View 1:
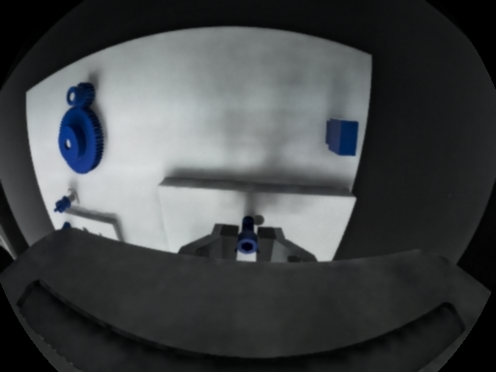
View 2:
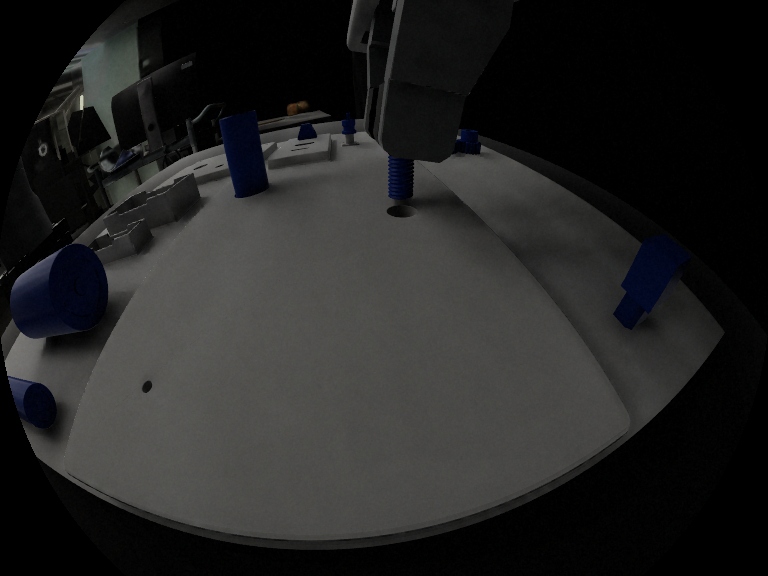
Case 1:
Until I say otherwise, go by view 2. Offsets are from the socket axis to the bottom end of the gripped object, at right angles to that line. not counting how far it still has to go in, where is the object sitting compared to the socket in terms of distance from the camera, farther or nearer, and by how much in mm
farther, 7.4 mm
